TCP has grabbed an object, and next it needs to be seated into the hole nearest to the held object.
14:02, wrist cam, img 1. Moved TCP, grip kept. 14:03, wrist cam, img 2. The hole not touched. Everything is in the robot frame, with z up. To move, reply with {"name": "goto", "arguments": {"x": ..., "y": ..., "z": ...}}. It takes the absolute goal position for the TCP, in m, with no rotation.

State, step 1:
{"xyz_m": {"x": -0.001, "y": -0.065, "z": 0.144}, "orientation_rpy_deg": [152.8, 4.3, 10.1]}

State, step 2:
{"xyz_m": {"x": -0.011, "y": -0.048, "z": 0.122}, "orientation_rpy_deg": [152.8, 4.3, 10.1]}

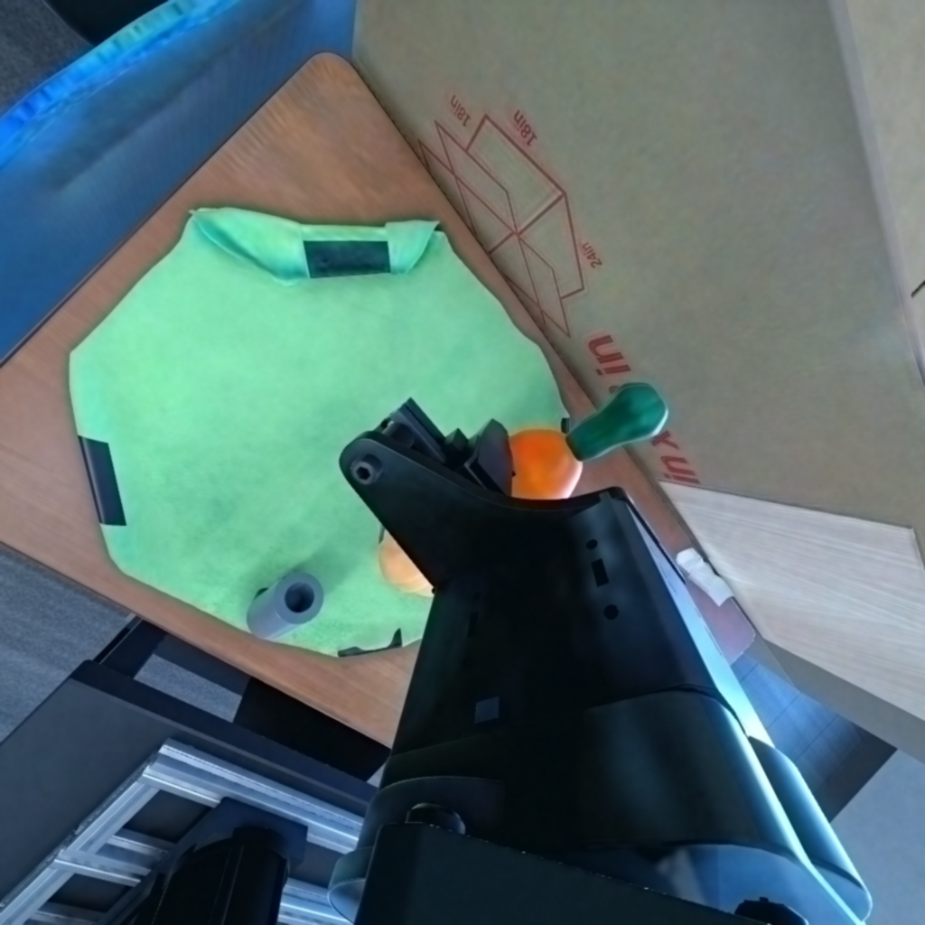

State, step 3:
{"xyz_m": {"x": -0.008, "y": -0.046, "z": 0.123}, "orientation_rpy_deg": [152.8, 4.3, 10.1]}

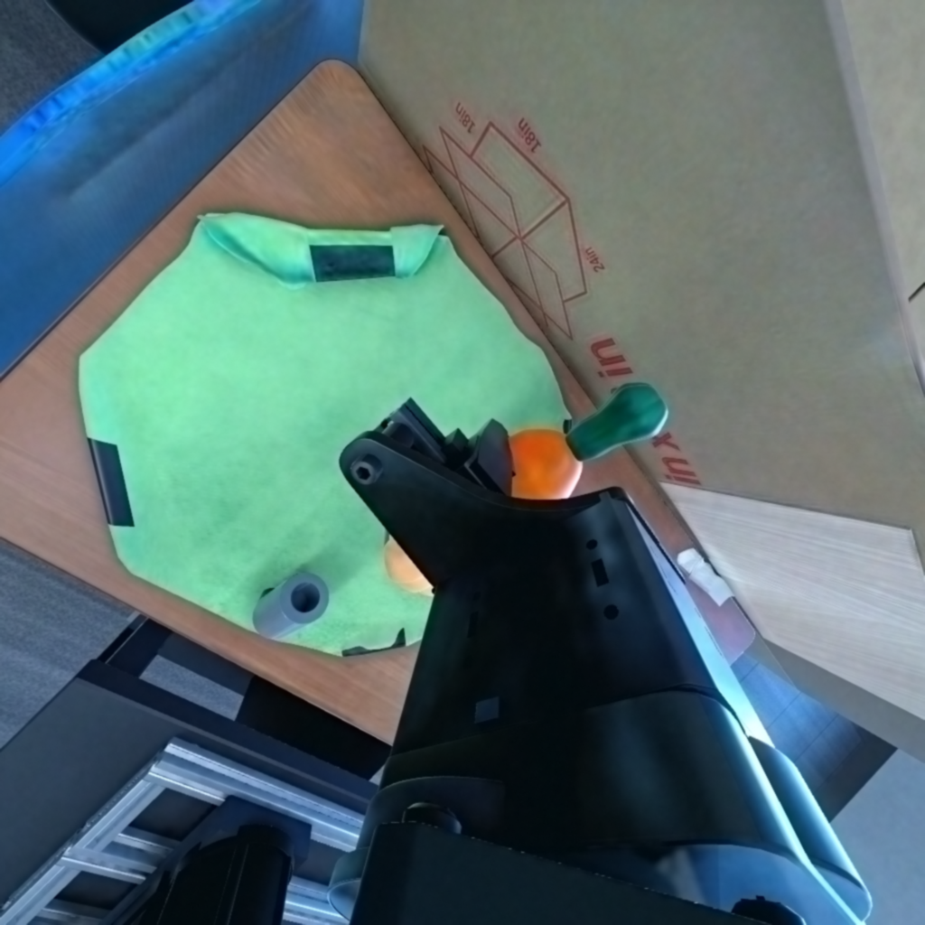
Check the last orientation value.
[152.8, 4.3, 10.1]

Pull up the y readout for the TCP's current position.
-0.046 m

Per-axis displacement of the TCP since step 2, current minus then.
{"x": 0.003, "y": 0.002, "z": 0.001}
